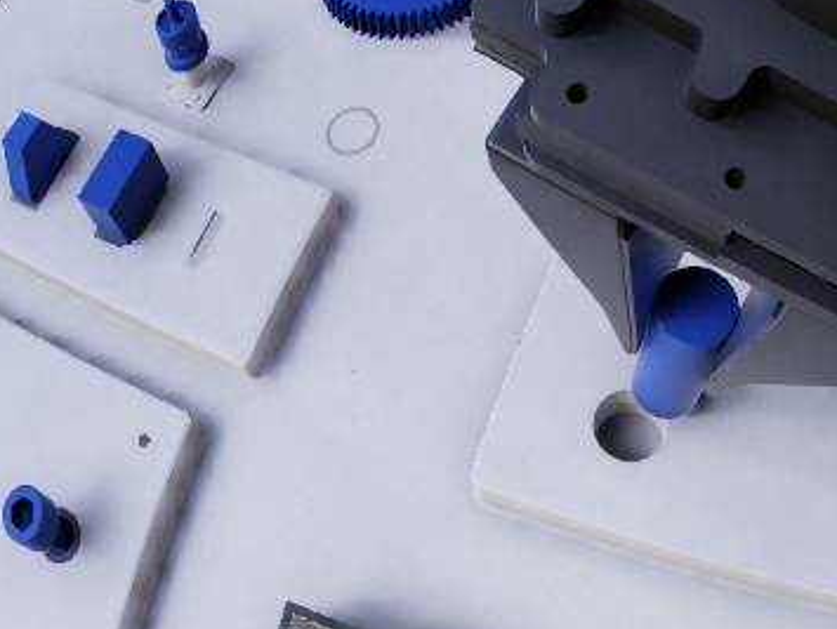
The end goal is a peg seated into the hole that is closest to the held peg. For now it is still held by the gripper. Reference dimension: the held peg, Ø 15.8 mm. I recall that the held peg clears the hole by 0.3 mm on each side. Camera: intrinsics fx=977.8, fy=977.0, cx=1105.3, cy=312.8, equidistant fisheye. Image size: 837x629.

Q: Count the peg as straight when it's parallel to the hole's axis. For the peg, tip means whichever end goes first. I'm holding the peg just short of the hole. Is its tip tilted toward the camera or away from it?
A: Away from the camera.

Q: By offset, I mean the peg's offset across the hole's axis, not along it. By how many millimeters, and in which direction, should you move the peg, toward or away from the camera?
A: 9 mm toward the camera

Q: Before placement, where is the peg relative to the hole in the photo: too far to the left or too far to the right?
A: It's too far to the right.

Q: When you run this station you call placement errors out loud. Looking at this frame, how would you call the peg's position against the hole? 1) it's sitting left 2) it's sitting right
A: 2

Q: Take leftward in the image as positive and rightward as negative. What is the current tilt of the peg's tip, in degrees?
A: 4°

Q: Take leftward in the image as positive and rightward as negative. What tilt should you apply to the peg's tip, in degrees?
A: -4°
